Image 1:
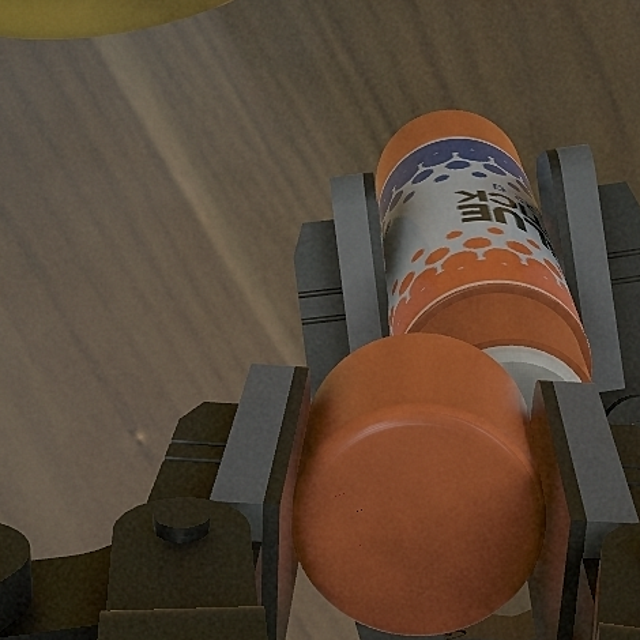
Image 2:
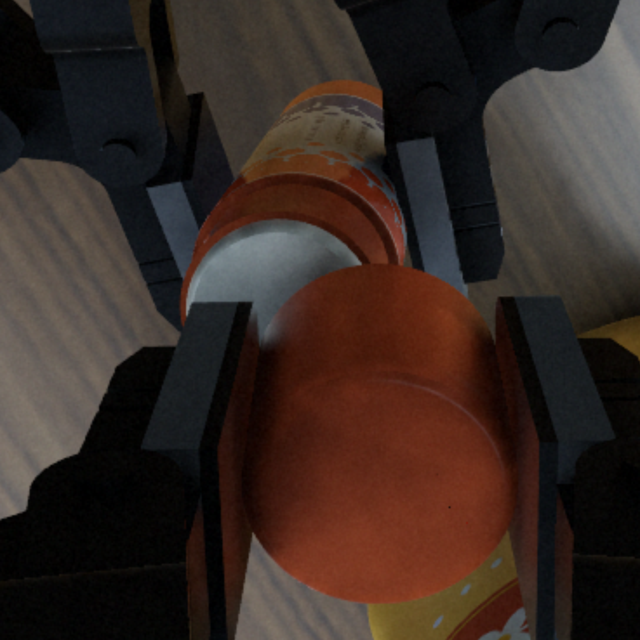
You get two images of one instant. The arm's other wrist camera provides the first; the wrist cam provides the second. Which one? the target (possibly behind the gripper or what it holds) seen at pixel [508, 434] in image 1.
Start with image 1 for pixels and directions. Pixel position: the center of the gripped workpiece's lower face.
[418, 439]
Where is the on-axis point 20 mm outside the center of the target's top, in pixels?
[529, 519]
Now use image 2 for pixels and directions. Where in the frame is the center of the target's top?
[277, 316]
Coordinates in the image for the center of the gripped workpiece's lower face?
[377, 373]
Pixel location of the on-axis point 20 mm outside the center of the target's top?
[252, 376]
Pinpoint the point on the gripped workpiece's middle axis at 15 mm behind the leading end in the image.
[379, 442]
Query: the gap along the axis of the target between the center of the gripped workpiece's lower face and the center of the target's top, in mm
9 mm
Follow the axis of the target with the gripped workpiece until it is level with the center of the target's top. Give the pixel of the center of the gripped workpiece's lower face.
[382, 348]
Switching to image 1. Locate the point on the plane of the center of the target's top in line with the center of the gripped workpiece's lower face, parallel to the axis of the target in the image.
[414, 405]
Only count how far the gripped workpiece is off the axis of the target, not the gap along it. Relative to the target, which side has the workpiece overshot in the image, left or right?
Left
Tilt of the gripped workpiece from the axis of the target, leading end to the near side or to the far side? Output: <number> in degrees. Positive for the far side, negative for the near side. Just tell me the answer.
+8
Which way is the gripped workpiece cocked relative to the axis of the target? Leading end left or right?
Right
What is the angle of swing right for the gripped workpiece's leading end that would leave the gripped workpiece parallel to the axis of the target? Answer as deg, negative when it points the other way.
-3
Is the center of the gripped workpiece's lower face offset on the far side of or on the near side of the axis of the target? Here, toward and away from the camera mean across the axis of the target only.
Near side
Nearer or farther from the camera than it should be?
nearer
